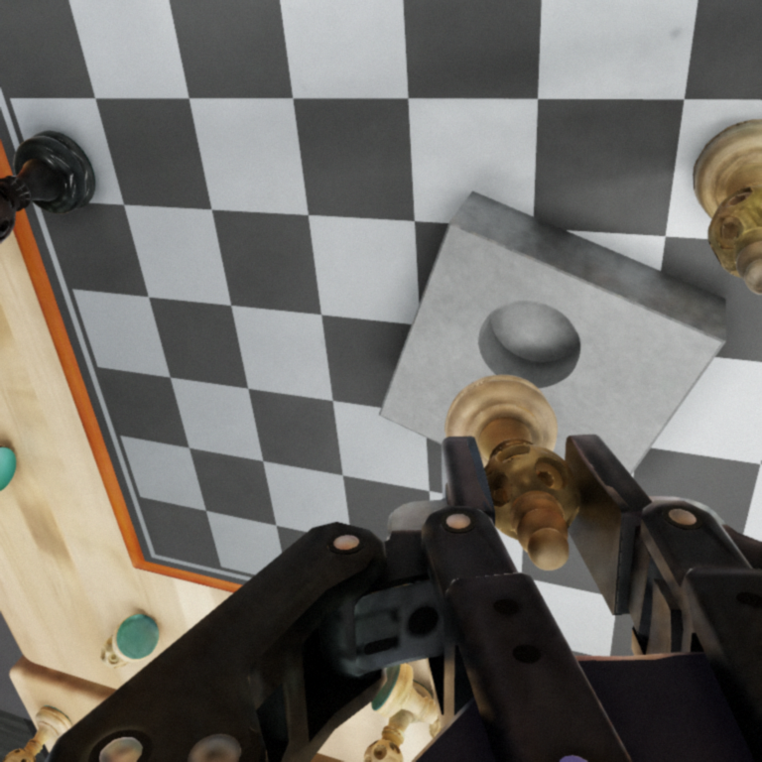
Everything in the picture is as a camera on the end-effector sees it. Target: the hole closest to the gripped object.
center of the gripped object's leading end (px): [497, 423]
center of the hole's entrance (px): [528, 345]
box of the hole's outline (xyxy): [478, 300, 580, 388]
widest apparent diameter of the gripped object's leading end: 107 px
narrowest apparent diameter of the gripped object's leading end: 96 px
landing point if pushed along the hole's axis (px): [527, 346]

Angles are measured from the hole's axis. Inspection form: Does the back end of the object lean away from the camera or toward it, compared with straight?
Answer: The back end leans 20° toward the camera.

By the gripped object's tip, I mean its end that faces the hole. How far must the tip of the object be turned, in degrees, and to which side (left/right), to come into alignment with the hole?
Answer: 15 degrees, right

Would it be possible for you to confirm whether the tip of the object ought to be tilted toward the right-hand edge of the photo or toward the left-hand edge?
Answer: It ought to be tilted toward the right-hand edge.

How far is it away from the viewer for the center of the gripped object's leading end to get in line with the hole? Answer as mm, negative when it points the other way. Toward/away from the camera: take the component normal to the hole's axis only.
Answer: 0
